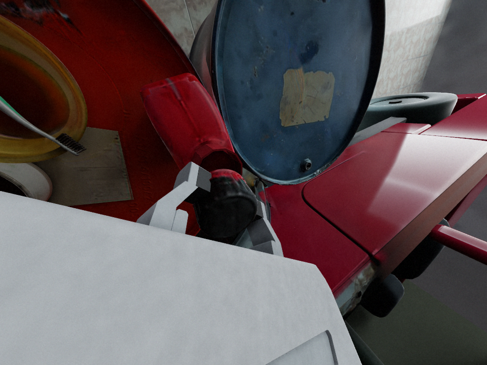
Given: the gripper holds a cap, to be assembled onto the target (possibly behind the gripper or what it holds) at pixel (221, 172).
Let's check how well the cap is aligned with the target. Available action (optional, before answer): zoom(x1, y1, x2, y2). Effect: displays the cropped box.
zoom(130, 120, 260, 250)
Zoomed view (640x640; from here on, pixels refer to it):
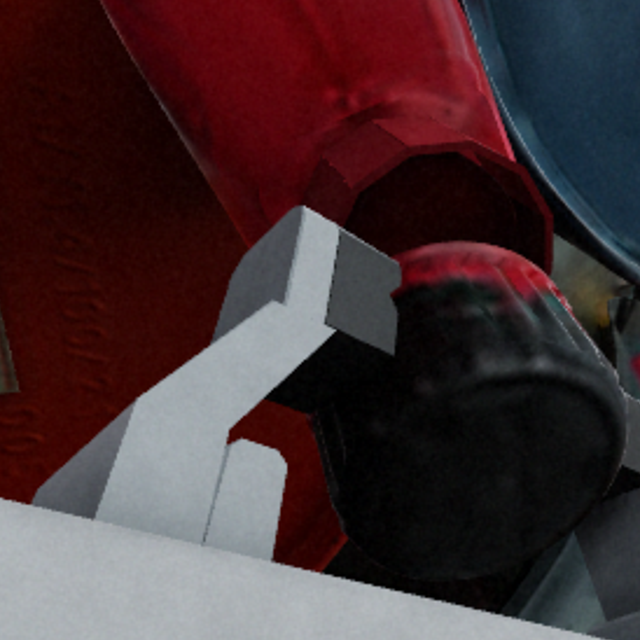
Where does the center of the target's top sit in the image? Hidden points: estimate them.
(447, 261)
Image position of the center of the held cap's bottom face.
(445, 367)
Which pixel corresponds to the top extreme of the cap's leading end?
(438, 243)
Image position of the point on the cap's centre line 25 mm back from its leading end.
(494, 468)
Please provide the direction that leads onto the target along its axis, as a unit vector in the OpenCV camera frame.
[-0.45, -0.38, 0.80]
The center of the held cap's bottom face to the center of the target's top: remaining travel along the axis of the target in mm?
5 mm
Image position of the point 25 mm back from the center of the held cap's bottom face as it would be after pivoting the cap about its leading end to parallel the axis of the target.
(505, 451)
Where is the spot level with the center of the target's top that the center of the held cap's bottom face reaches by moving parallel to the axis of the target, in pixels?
(436, 355)
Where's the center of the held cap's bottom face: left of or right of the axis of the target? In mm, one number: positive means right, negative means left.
-3
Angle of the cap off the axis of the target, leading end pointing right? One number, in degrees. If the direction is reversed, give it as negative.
4
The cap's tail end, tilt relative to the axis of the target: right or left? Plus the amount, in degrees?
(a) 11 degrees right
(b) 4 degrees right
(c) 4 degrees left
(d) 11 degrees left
c
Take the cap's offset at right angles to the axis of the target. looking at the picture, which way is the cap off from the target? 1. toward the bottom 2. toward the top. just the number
1
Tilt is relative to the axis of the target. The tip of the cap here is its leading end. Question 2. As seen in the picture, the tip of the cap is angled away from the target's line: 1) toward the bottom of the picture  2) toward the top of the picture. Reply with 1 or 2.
2
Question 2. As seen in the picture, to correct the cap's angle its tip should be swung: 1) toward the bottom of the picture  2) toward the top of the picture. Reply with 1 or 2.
1
